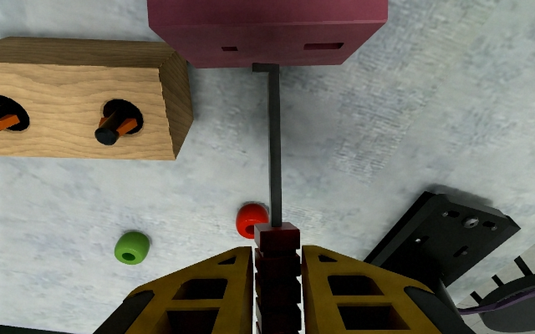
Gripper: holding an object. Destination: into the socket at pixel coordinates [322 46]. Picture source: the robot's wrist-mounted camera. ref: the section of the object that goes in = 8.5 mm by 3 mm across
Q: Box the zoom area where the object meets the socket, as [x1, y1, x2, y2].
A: [90, 0, 350, 260]
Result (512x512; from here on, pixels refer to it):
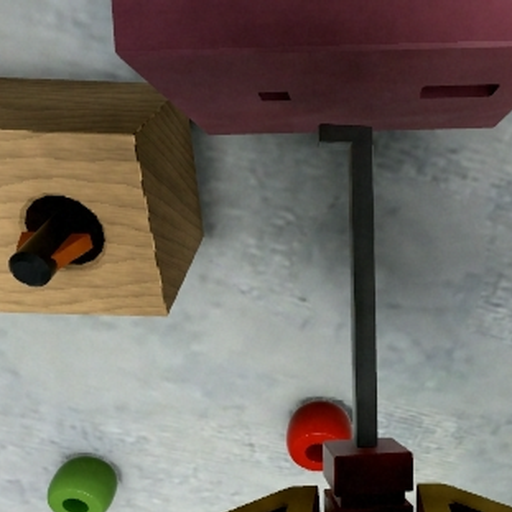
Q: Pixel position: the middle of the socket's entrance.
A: (458, 91)
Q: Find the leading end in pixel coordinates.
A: (344, 127)
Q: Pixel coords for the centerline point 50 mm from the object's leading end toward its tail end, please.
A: (349, 446)
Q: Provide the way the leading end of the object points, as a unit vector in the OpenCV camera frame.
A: [-0.02, -1.00, 0.00]
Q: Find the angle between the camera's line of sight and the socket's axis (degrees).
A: 75°
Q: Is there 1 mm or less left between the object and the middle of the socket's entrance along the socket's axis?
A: No
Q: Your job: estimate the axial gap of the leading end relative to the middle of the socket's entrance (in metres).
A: 0.0063 m
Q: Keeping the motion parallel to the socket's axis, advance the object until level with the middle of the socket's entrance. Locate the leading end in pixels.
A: (343, 85)
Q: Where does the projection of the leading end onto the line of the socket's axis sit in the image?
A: (458, 131)
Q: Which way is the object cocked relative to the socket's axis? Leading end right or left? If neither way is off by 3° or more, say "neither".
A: neither
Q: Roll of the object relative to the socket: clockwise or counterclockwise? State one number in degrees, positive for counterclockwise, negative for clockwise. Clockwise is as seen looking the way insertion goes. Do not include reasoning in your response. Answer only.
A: -11
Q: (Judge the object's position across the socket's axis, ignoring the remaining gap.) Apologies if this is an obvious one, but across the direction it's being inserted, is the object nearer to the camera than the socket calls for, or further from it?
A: nearer
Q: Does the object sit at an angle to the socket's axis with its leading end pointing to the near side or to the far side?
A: Far side
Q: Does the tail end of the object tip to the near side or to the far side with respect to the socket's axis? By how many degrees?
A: Near side, 7°
